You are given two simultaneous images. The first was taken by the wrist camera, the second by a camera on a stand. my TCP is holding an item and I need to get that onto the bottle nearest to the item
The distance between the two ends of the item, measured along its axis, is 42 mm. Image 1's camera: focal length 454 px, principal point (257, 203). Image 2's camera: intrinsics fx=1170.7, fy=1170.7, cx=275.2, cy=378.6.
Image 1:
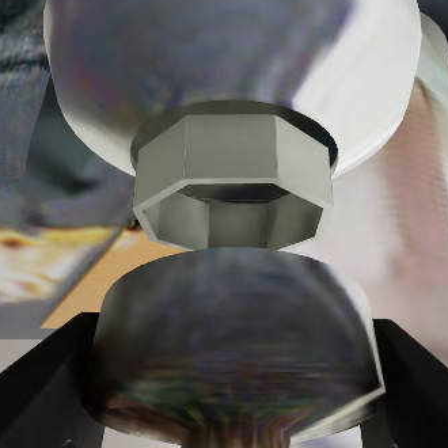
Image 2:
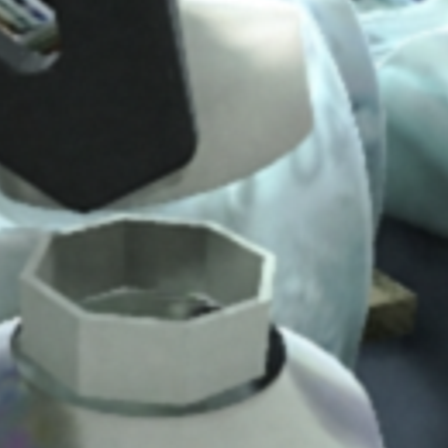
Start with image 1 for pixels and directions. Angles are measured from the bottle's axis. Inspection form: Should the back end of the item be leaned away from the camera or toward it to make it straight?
The back end should be leaned 13.4° away from the camera.
